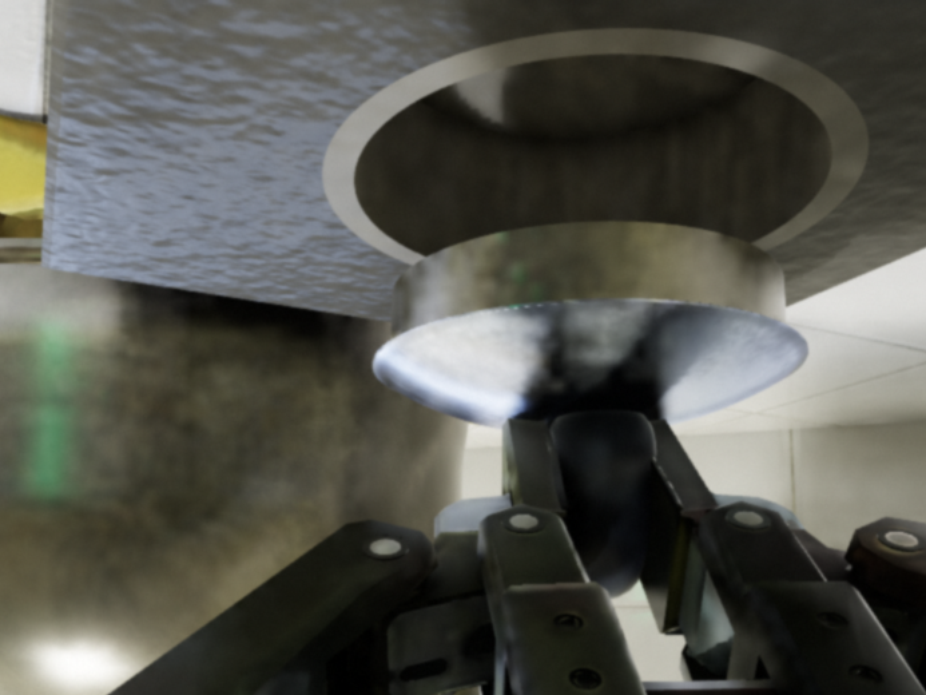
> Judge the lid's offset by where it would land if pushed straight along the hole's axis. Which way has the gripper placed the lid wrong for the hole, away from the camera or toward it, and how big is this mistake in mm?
Away from the camera, 14.6 mm.
